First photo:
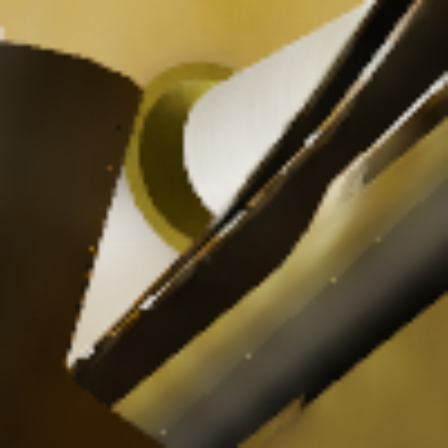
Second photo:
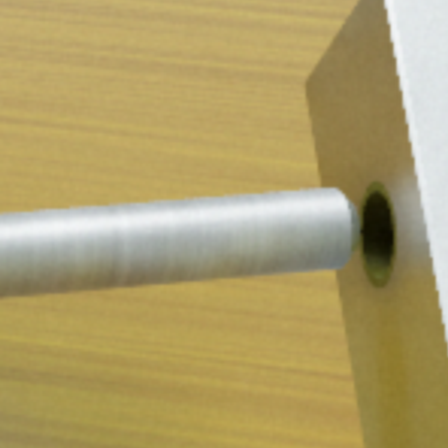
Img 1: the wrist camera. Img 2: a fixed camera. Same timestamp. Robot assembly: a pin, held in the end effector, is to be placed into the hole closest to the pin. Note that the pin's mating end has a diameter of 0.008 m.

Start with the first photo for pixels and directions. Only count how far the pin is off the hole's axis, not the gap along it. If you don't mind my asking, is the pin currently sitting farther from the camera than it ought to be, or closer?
closer

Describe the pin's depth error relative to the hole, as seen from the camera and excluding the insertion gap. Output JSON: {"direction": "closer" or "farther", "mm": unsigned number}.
{"direction": "closer", "mm": 0.6}

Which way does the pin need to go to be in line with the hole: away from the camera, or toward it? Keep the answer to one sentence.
It needs to go away from the camera.

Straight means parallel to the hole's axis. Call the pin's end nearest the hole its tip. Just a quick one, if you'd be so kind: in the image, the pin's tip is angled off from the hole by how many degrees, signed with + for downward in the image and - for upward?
+4°
